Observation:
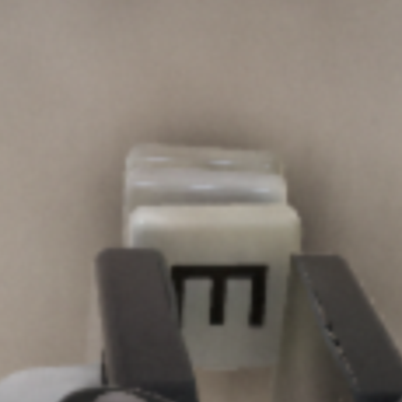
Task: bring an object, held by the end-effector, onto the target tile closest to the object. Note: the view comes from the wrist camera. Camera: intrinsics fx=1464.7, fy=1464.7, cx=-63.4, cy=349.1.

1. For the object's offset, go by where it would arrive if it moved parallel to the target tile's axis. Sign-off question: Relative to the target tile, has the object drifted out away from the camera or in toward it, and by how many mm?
In toward the camera, 0.9 mm
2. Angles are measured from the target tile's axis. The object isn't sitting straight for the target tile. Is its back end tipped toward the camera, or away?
Toward
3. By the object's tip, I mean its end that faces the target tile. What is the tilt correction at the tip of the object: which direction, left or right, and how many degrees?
Right, 12.3°
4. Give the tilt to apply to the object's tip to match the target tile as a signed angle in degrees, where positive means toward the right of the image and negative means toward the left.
+12.3°
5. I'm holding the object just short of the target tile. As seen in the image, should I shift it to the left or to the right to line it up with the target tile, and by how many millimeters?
To the left, 1.7 mm
